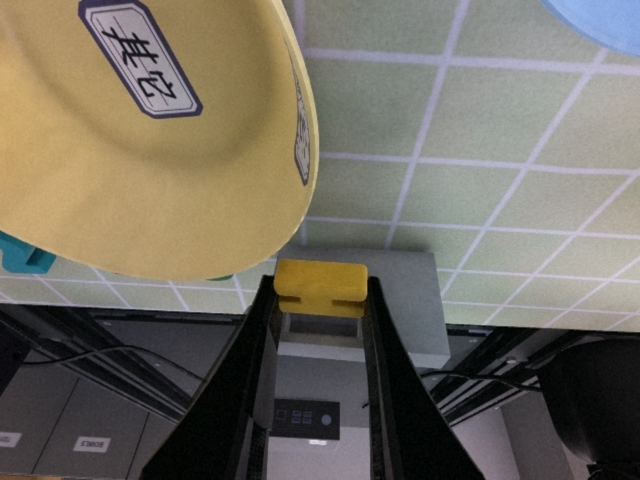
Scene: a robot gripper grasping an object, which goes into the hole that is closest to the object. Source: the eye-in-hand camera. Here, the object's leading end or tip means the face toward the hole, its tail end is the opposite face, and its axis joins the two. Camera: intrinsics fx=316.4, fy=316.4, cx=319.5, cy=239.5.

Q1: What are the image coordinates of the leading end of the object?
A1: (322, 303)
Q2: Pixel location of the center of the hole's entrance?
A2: (322, 322)
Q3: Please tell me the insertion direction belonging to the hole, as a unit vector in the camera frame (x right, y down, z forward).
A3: [0.03, 0.63, 0.78]
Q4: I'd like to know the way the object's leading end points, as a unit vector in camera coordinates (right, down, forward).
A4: [0.03, 0.64, 0.76]
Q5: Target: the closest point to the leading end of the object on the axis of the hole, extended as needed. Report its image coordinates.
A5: (320, 299)
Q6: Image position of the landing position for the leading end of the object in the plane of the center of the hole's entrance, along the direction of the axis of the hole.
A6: (323, 326)
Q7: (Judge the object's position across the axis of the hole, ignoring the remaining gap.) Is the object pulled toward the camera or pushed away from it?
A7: pulled
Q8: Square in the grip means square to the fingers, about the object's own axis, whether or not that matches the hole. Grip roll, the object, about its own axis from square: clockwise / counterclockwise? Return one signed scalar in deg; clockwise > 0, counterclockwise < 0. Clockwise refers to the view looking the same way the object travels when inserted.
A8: 4.5
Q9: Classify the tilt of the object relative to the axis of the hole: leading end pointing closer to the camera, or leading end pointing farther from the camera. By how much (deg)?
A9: closer, 1.1°
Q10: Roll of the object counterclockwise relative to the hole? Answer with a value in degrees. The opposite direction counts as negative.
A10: -0.5
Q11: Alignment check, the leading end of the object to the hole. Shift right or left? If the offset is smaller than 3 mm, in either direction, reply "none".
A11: none
